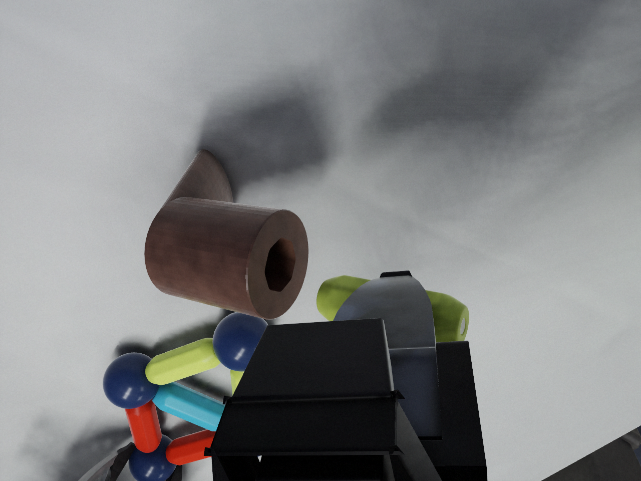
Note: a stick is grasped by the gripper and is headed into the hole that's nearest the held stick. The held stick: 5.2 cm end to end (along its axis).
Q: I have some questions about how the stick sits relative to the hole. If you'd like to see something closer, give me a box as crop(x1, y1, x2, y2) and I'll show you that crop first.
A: crop(190, 110, 510, 430)
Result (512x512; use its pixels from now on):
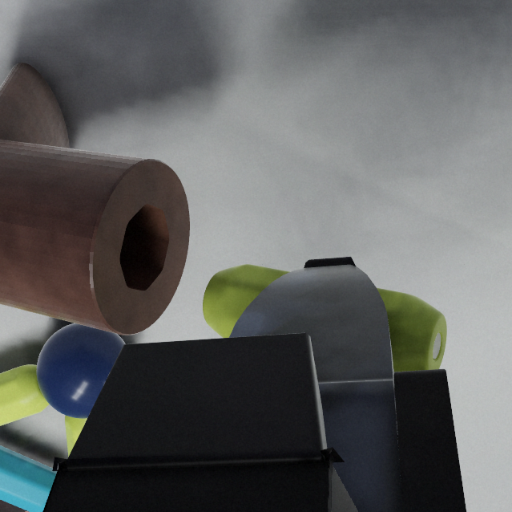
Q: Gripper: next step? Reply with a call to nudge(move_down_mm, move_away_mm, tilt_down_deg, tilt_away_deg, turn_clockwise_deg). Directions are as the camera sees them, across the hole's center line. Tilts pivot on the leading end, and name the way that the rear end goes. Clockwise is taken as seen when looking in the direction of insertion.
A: nudge(-8.3, -5.4, 0, 4, 0)
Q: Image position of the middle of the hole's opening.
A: (145, 247)
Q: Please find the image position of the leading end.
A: (216, 298)
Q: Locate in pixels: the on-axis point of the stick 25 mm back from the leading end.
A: (314, 319)
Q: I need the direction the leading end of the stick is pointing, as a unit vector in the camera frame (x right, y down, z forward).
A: [-0.84, -0.12, 0.53]
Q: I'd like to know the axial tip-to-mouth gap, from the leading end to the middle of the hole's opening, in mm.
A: 18.6
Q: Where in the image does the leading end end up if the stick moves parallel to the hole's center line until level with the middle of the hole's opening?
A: (150, 284)
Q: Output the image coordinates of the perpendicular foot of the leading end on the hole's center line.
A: (213, 260)
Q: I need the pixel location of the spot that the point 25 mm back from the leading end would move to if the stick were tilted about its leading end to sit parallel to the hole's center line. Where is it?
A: (317, 320)
